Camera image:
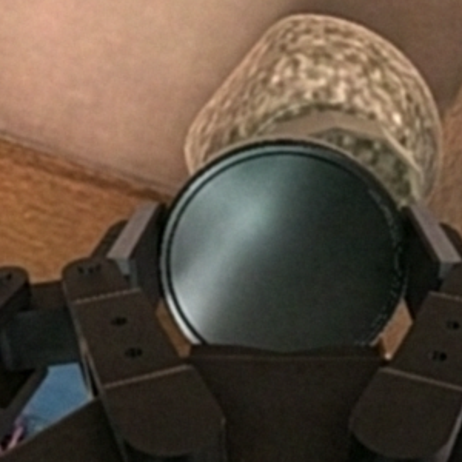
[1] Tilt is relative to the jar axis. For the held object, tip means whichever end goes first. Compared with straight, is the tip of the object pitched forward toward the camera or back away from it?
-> The tip is pitched back away from the camera.
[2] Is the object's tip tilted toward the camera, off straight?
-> No.
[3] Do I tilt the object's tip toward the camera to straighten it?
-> Yes.
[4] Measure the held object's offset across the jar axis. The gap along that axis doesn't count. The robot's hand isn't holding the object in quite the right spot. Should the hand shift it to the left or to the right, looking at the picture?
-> It should shift it to the right.
